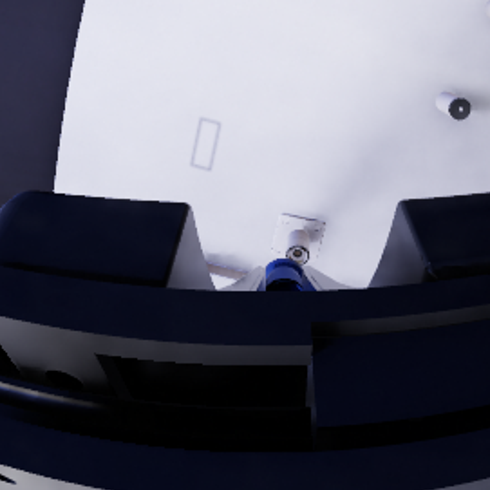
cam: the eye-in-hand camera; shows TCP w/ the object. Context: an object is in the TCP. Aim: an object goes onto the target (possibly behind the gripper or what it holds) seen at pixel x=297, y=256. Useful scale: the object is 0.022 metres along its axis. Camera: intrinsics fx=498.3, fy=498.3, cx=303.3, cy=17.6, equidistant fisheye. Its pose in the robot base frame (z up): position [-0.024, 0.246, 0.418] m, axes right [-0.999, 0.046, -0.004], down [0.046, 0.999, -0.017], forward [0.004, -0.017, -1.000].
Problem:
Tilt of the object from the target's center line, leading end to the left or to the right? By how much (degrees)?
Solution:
3° left

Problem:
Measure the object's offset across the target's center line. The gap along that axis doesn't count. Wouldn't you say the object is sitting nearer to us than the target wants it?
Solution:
No

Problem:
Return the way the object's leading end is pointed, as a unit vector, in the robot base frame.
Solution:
[0.06, 0.02, -1.00]

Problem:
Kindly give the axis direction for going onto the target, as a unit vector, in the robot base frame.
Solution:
[0.00, 0.00, -1.00]

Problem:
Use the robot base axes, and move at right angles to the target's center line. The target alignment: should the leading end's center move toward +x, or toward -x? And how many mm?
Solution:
4.6 mm -x

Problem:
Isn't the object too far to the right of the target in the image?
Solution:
No

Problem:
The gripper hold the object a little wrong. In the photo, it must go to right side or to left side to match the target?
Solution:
Right side

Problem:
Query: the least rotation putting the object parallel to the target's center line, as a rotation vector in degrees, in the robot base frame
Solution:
[-1, 3, 0]
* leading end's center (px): x=283, y=275
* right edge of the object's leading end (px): x=304, y=276
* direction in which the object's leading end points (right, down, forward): [-0.05, 0.04, 1.00]
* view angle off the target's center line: 26°
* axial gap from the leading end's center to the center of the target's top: 11.8 mm
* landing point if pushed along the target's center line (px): x=284, y=260
